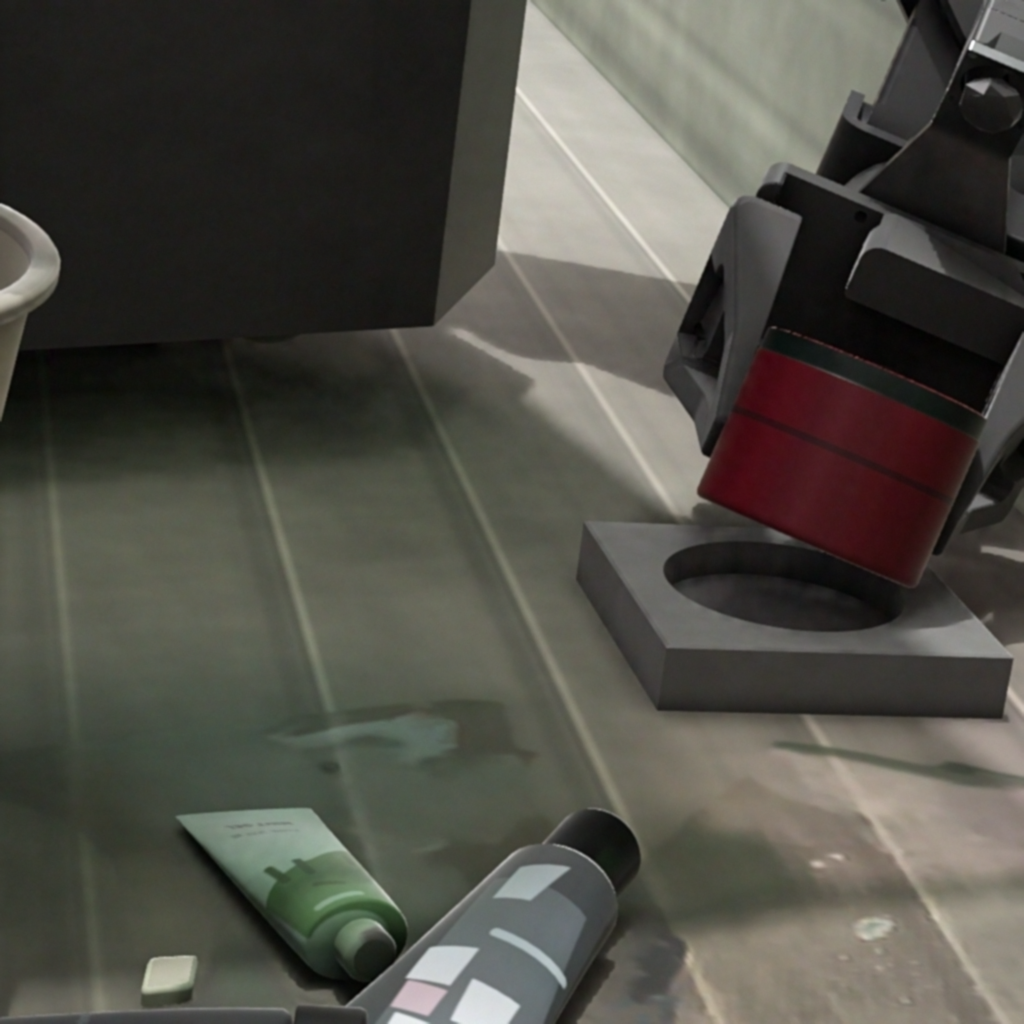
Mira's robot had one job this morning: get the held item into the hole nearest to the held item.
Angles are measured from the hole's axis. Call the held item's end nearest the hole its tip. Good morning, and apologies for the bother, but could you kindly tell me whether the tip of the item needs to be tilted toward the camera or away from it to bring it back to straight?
Away
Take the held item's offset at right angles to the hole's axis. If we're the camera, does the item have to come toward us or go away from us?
away from us
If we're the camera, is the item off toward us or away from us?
toward us
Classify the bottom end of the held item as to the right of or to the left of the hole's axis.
right
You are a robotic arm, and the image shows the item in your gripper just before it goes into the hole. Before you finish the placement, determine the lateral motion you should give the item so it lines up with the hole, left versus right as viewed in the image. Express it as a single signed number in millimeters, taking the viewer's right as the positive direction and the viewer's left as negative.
-3.7 mm
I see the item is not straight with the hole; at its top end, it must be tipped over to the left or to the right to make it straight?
It must be tipped to the left.
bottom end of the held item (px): [804, 542]
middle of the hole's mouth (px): [783, 584]
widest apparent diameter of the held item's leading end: 239 px
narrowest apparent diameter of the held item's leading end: 2 px
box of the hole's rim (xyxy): [663, 541, 904, 632]
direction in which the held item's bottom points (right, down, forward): [-0.40, 0.92, 0.04]
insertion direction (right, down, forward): [-0.12, 0.94, 0.33]
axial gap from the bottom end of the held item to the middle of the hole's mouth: 13.8 mm
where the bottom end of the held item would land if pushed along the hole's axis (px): [796, 588]
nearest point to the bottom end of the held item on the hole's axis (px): [791, 538]
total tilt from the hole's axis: 23°
